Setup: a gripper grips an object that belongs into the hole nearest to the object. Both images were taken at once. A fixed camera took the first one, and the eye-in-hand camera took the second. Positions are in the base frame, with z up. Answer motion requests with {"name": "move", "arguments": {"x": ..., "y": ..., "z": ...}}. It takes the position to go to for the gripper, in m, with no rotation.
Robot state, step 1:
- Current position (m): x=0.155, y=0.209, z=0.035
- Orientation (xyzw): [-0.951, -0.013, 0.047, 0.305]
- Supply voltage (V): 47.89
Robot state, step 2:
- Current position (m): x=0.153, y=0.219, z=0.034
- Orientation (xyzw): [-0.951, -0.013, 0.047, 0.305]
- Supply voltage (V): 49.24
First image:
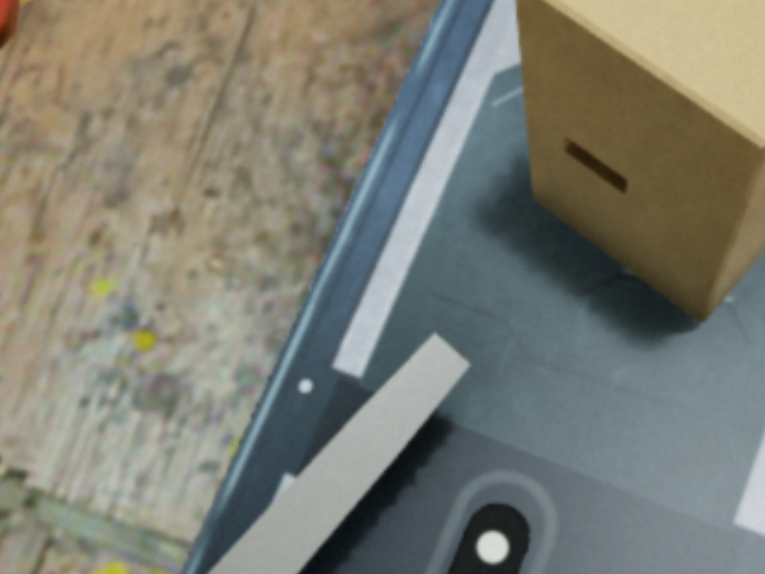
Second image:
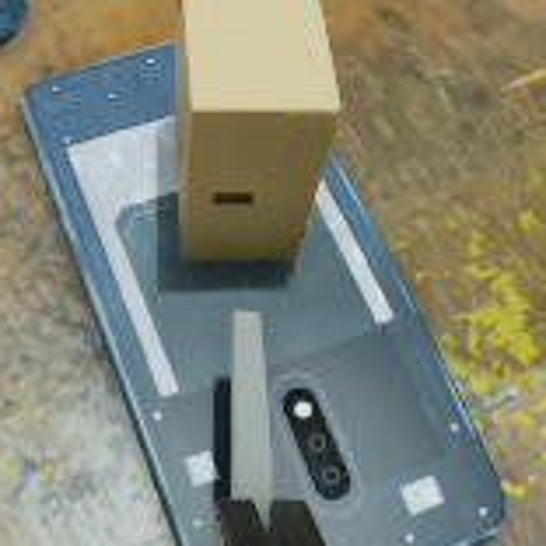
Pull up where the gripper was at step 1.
x=0.155, y=0.209, z=0.035
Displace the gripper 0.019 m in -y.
{"name": "move", "arguments": {"x": 0.153, "y": 0.200, "z": 0.034}}
